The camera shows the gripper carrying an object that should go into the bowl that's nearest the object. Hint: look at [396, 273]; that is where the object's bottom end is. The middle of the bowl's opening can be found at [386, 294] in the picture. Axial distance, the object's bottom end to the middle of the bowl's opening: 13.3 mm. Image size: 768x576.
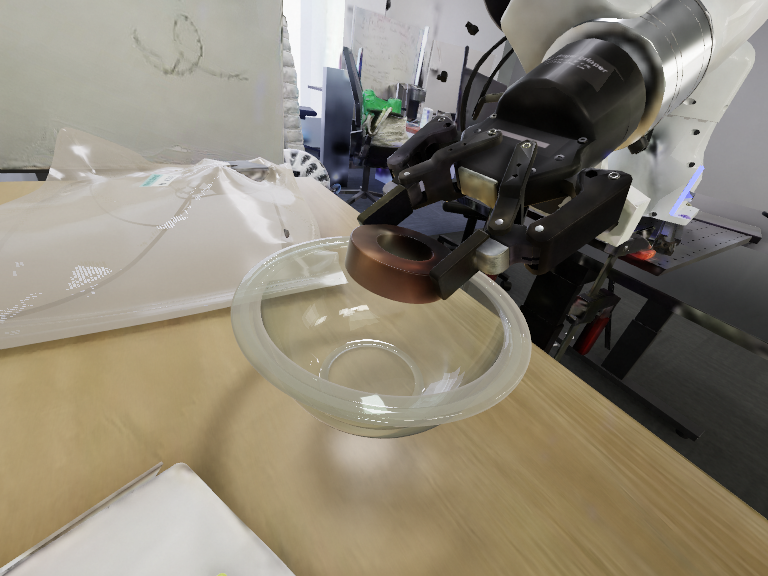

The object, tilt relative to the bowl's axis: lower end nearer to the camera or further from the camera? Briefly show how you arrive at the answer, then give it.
If it were straight, the object would be seen about 61° from end-on
It's seen about 63° from end-on
Its top leans 63 - 61 = 2° further from the camera, so its lower end points nearer to the camera
Answer: Nearer
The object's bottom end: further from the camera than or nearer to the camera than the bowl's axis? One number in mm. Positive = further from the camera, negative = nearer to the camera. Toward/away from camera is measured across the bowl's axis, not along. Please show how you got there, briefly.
Lower end at [396, 273], bowl at [386, 294]
Gap along the axis ≈ 13.3 mm
Pushed straight in, it lands at [393, 291]
Its miss has a component of 4.3 px further from the camera
Scale that way ≈ 0.85 px/mm
Offset = 4.3 / 0.85 = 5.1 mm
Answer: 5.1
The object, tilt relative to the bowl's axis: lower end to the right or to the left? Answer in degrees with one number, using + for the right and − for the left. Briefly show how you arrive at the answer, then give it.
Lower end at [396, 273]
10 mm back along its center line: [401, 259]
If it were straight, that would be at [399, 259]
The difference has a component of 1.7 px to the right
At about 1.66 px/mm, that's 1.7 / 1.66 = 1.0 mm
Its top leans asin(1.0 / 10) = 6° that way, so its lower end points to the left
Answer: -6
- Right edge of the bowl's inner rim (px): [513, 317]
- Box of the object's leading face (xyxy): [344, 248, 447, 304]
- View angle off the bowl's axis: 57°
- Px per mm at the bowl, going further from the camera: 0.9
